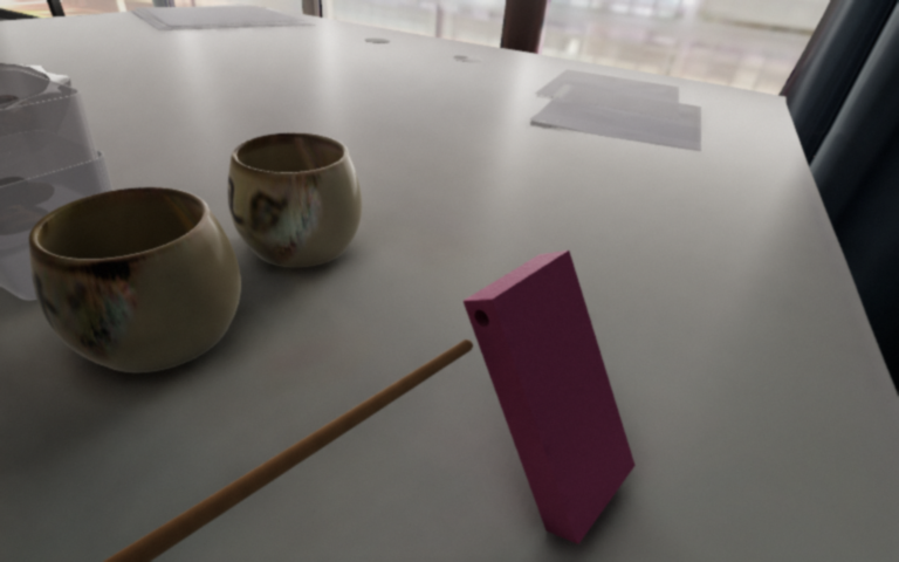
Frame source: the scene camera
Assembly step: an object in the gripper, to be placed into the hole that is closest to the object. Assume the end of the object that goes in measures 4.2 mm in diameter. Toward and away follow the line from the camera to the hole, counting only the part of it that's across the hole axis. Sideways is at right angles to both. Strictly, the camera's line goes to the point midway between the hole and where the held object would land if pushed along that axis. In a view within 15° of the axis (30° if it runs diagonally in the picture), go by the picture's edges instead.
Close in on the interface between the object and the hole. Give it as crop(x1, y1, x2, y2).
crop(400, 260, 540, 400)
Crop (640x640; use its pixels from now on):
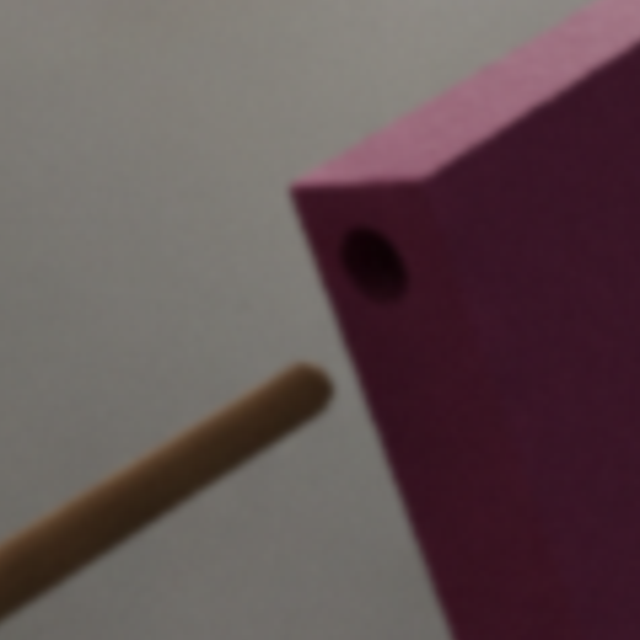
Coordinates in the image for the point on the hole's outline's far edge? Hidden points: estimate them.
(351, 282)
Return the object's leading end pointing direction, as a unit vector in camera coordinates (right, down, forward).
[0.80, -0.44, 0.41]
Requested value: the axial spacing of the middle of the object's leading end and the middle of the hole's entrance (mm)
6.7 mm
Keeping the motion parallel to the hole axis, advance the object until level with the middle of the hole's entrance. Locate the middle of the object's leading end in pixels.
(390, 331)
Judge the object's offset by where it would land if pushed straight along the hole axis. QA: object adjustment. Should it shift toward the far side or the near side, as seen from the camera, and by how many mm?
Near side, 2.5 mm
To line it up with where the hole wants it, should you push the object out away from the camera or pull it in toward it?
Pull in
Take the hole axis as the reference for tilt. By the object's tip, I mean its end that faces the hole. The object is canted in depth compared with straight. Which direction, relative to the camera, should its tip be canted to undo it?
Away from the camera
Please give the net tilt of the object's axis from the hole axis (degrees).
13°
